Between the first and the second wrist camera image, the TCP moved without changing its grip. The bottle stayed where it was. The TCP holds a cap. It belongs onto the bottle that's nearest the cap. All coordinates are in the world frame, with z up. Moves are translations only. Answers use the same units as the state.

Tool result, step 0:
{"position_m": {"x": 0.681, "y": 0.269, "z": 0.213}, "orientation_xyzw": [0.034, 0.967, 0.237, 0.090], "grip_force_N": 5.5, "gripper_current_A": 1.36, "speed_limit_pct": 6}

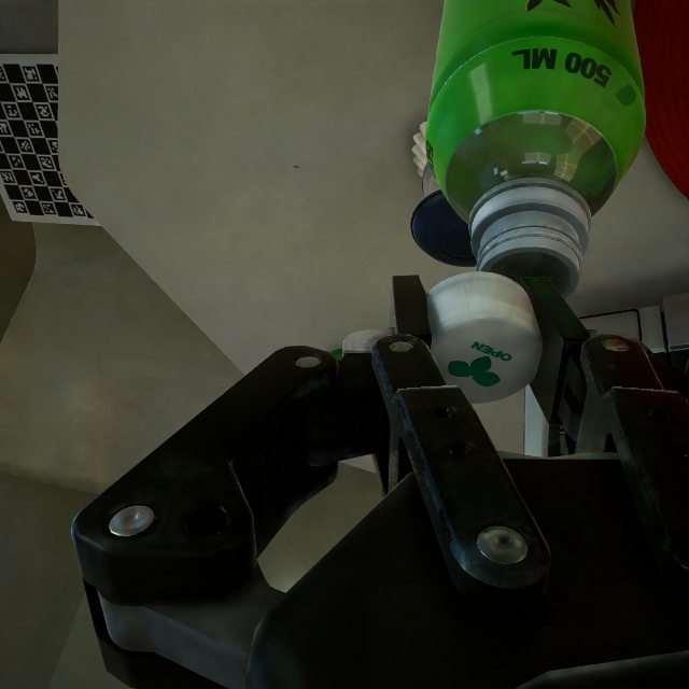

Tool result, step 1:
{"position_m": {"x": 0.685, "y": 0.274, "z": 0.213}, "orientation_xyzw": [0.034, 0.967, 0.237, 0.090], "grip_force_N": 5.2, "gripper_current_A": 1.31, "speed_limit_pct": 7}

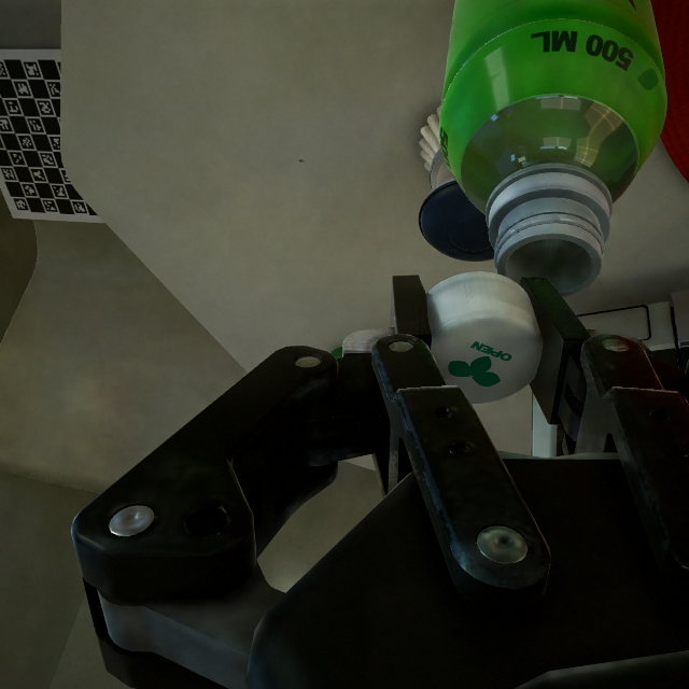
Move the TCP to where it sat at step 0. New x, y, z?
{"x": 0.681, "y": 0.269, "z": 0.213}
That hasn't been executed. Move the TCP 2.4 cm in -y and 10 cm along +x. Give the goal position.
{"x": 0.785, "y": 0.250, "z": 0.213}
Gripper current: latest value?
1.31 A
